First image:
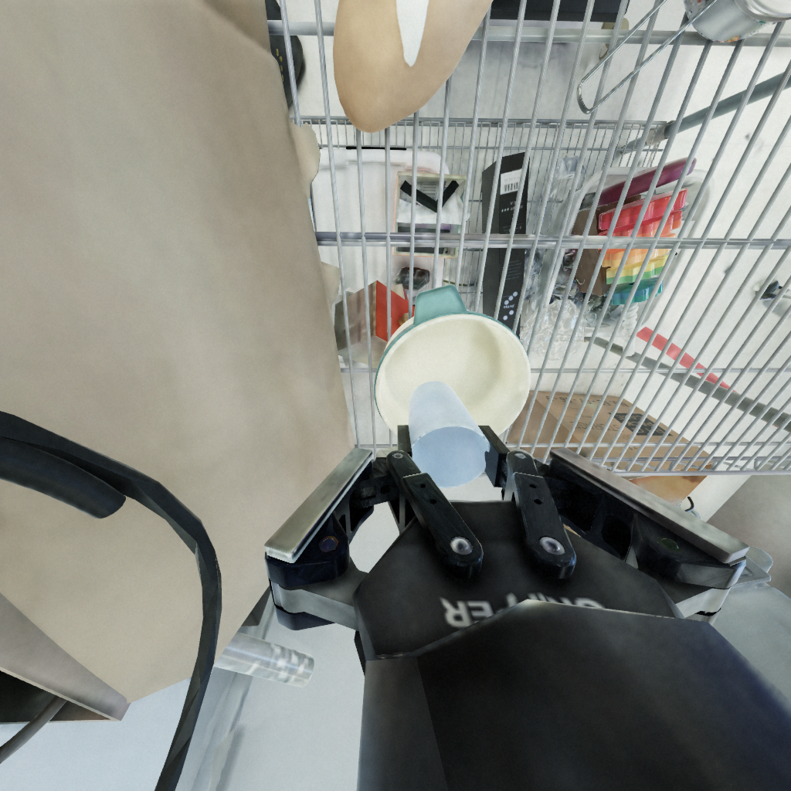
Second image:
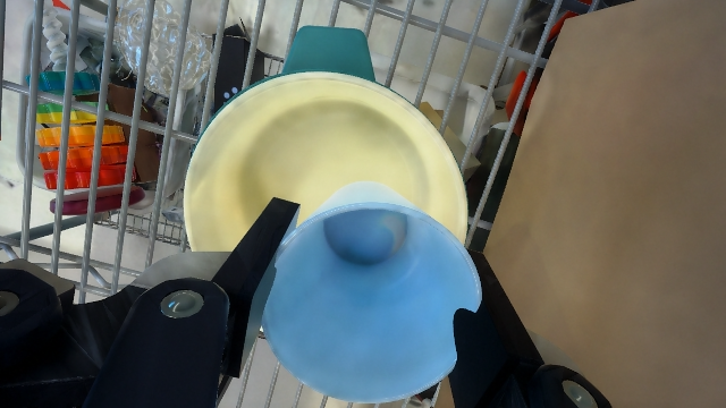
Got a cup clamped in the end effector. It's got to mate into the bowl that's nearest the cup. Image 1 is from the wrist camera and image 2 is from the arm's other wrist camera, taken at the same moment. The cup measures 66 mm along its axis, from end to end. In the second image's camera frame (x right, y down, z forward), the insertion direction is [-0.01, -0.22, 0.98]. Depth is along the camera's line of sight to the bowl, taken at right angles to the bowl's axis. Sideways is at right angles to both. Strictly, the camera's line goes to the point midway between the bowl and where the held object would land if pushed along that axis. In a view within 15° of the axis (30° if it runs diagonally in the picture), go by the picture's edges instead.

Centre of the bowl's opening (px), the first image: (452, 394)
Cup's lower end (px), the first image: (432, 401)
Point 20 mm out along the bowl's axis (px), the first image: (458, 407)
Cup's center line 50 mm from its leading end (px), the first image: (443, 441)
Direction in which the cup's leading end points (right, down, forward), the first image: [-0.01, -0.49, 0.87]
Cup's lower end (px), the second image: (365, 224)
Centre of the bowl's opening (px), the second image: (326, 224)
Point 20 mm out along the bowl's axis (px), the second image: (320, 239)
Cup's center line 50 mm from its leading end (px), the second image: (368, 277)
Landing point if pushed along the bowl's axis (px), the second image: (365, 223)
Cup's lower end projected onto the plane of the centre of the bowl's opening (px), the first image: (432, 400)

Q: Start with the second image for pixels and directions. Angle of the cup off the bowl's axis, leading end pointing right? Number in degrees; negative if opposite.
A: 0

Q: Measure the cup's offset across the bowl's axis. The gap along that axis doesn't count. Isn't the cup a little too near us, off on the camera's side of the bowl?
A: Yes

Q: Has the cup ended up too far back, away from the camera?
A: No
